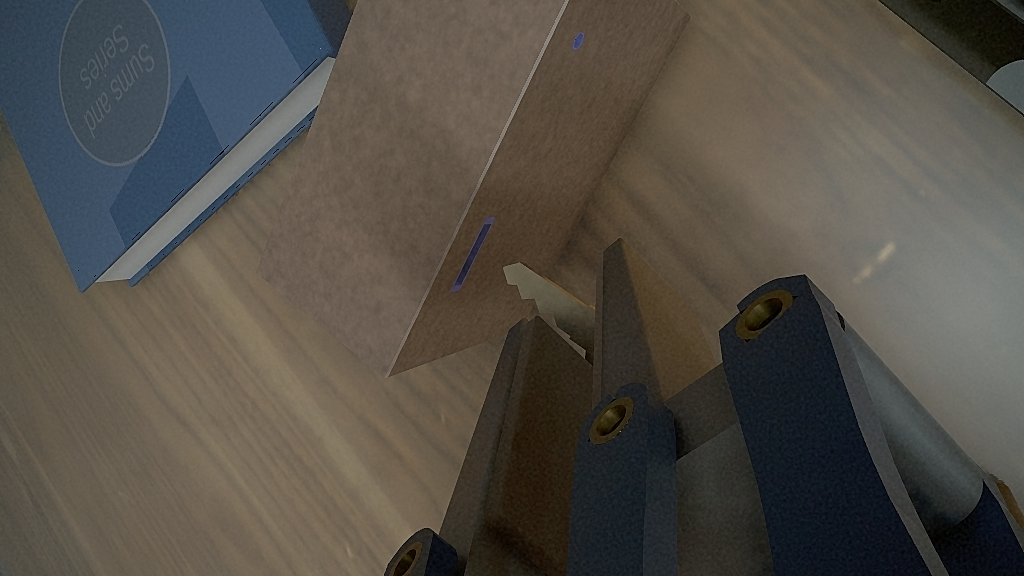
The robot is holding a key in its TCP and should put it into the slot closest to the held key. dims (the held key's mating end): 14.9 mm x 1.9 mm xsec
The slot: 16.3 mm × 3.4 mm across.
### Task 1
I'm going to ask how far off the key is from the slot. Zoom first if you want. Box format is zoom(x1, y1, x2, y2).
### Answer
zoom(390, 150, 630, 390)
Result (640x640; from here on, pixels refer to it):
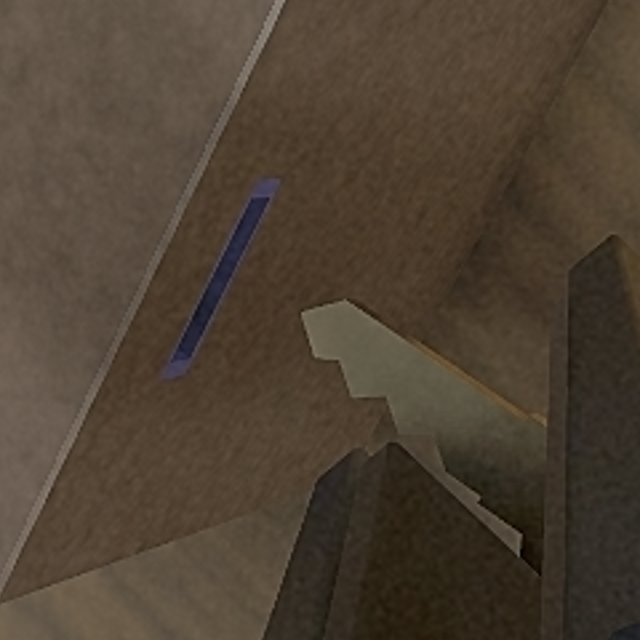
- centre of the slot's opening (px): [220, 280]
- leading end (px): [307, 310]
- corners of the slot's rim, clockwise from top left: [251, 198], [270, 197], [190, 358], [170, 362]
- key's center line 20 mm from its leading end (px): [499, 448]
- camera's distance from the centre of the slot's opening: 15.6 cm
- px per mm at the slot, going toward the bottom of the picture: 11.7
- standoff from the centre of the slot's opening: 9.5 mm
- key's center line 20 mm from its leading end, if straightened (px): [504, 445]
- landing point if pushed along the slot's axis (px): [219, 249]

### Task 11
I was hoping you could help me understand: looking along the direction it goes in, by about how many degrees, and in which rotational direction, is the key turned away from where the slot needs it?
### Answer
3° clockwise

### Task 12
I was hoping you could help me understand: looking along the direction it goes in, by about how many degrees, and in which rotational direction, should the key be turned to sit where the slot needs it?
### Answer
3° counterclockwise

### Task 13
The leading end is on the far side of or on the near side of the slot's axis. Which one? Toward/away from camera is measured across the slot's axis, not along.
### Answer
near side

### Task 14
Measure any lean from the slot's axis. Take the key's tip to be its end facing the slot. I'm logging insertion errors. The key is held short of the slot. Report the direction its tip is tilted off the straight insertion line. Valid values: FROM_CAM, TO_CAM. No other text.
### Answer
FROM_CAM

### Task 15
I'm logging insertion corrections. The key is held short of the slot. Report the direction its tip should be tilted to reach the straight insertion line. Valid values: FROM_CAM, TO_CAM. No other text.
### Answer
TO_CAM

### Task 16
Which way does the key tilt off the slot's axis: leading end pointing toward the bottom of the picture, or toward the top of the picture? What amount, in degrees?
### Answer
up, 1°

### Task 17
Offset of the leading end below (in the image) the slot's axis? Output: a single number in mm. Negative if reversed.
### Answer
-2.1

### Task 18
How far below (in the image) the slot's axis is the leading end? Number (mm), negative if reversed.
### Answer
-2.1
